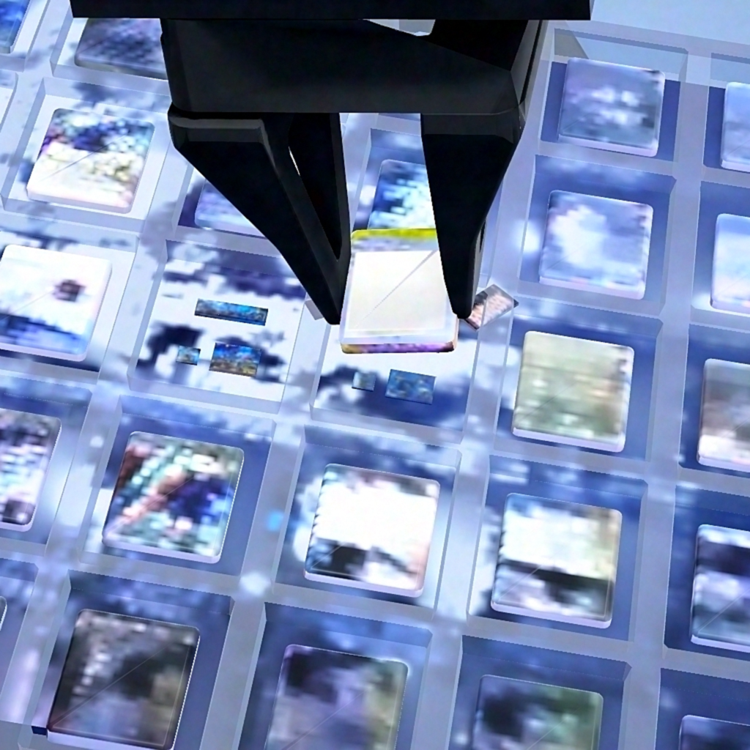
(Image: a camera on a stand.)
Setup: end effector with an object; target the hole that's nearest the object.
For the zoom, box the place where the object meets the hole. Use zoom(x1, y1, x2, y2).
zoom(200, 140, 600, 540)
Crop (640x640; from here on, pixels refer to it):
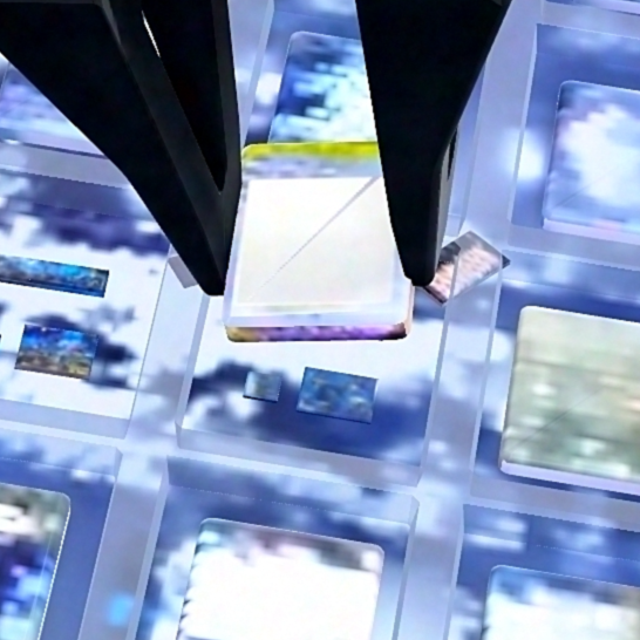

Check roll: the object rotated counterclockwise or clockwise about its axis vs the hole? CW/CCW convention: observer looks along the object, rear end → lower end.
Counterclockwise

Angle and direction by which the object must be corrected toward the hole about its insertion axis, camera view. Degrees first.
3° clockwise

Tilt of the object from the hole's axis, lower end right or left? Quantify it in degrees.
13° right

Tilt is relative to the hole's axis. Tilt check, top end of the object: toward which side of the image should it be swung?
Right

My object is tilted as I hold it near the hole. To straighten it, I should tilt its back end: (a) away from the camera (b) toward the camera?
a

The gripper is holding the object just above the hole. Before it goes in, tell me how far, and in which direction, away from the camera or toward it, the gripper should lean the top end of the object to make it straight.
9 degrees, away from the camera

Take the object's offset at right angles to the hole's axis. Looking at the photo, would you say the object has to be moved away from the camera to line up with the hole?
Yes

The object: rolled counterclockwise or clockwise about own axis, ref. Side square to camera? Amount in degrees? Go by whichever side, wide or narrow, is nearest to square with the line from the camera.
16° clockwise

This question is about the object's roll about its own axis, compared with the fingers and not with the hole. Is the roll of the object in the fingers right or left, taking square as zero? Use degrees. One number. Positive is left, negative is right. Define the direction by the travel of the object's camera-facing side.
-3

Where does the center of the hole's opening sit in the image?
[321, 332]

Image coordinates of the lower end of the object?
[327, 251]

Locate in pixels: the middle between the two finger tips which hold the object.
[325, 265]

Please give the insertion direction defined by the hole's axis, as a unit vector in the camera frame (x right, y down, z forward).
[-0.08, 0.68, 0.73]

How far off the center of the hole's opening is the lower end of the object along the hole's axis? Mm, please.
21.6 mm

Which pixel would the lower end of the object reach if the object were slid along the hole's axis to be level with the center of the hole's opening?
[313, 355]
